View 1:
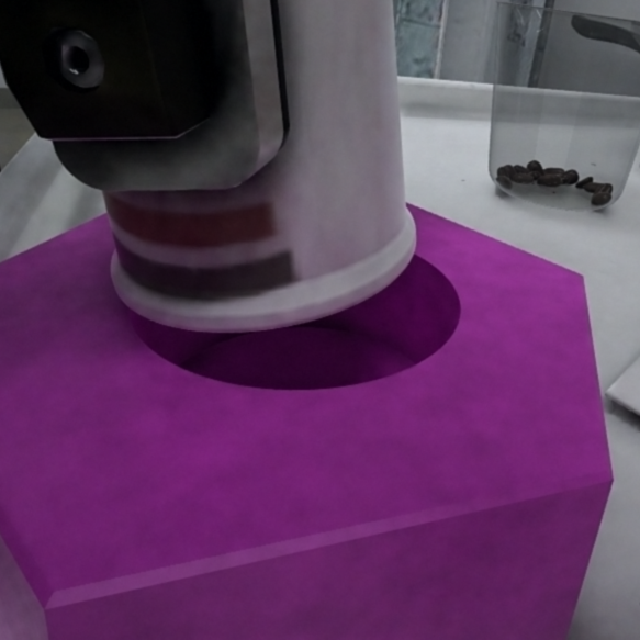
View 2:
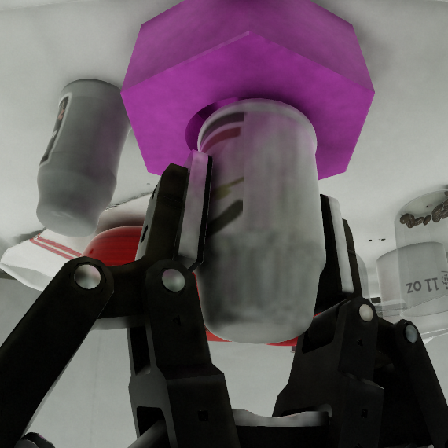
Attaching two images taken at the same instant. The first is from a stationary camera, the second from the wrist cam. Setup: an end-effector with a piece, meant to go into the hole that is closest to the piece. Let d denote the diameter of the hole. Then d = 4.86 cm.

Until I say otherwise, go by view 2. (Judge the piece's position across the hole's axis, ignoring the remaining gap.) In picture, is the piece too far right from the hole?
Yes

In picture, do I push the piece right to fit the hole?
No

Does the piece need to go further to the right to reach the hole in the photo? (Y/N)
N

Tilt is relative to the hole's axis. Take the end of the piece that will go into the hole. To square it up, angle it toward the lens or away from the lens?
Toward the lens

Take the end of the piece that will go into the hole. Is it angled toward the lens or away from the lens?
Away from the lens

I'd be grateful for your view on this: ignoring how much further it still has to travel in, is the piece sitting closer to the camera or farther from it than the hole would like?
closer

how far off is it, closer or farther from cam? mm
closer, 4 mm
